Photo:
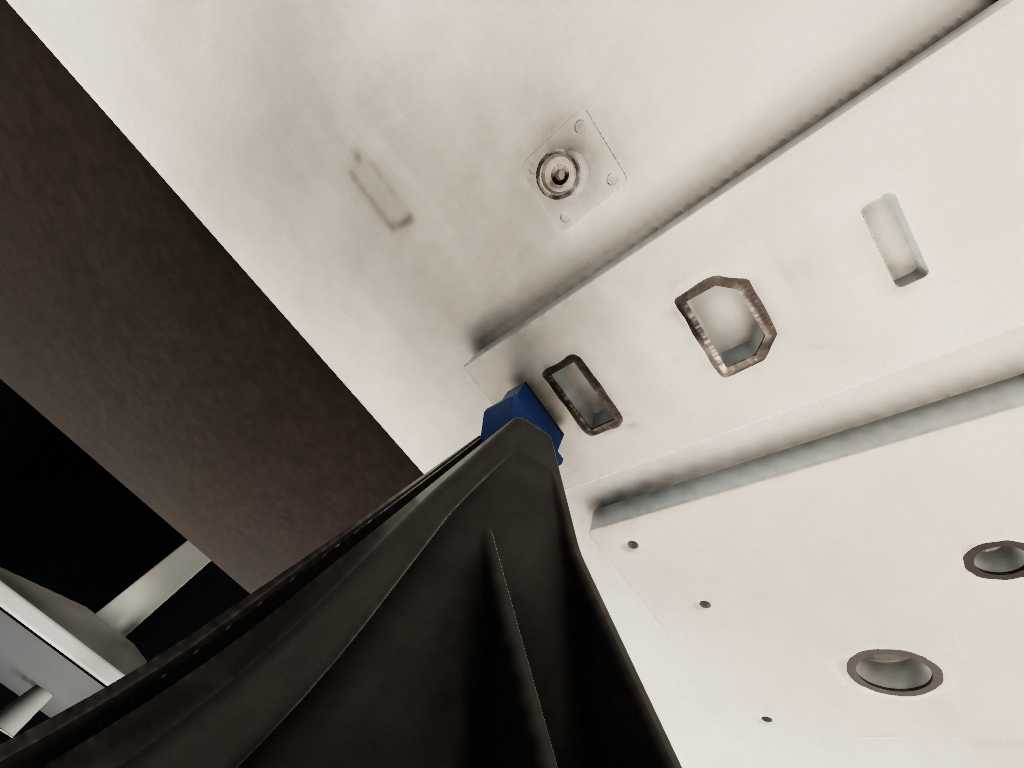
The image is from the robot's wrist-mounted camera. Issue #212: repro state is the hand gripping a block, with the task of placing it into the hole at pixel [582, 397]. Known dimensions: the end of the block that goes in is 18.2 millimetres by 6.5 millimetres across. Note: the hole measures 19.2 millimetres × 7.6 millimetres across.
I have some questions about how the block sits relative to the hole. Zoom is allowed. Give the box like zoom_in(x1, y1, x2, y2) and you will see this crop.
zoom_in(430, 280, 670, 520)
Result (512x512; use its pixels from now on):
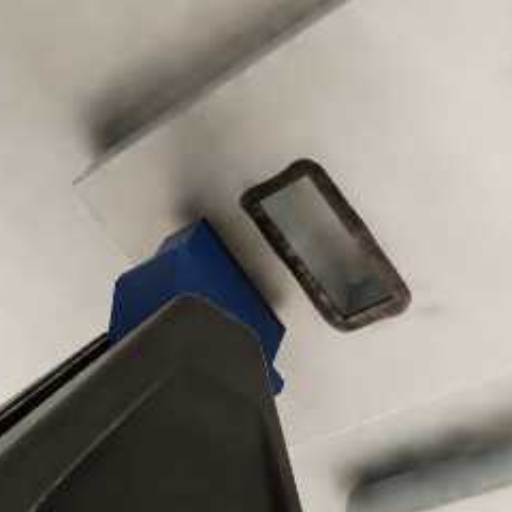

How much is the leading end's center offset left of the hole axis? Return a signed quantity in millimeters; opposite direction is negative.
9.9

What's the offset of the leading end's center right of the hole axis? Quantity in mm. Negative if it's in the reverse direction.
-9.9

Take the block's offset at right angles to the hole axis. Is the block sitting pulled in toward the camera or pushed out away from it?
Pushed out away from the camera, 8.6 mm.

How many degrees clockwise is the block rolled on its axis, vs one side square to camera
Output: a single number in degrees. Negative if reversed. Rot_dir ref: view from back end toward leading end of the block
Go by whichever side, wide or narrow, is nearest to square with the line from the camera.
31
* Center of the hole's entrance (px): [326, 250]
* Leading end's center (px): [226, 283]
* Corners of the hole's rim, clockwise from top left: [256, 202], [307, 174], [395, 297], [343, 320]
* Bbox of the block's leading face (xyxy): [165, 216, 286, 346]
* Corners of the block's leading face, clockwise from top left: [165, 237], [204, 216], [286, 329], [246, 346]
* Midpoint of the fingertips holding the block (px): [174, 332]
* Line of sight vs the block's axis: 35 degrees
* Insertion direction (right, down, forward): [0.30, -0.46, 0.83]
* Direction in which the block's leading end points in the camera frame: [0.32, -0.45, 0.83]
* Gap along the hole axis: 2.5 mm
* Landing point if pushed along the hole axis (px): [231, 273]
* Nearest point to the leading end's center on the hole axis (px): [322, 260]
